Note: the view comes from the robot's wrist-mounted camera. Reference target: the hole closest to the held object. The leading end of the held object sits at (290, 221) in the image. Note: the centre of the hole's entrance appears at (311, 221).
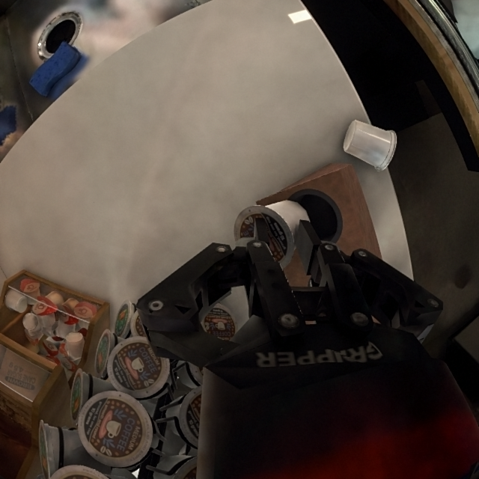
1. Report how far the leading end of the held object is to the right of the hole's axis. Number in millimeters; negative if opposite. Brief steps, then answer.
Leading end at (290, 221), hole at (311, 221)
Gap along the axis ≈ 2.5 mm
Pushed straight in, it lands at (291, 220)
Its miss has a component of 19.7 px left
Scale that way ≈ 1.11 px/mm
Offset = 19.7 / 1.11 = 17.7 mm
Answer: -17.7
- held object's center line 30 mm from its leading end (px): (272, 232)
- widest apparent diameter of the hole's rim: 55 px
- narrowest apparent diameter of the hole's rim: 48 px
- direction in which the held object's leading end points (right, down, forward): [0.60, -0.35, 0.72]
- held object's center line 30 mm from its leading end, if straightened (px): (273, 232)
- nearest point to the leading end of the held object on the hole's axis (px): (310, 222)
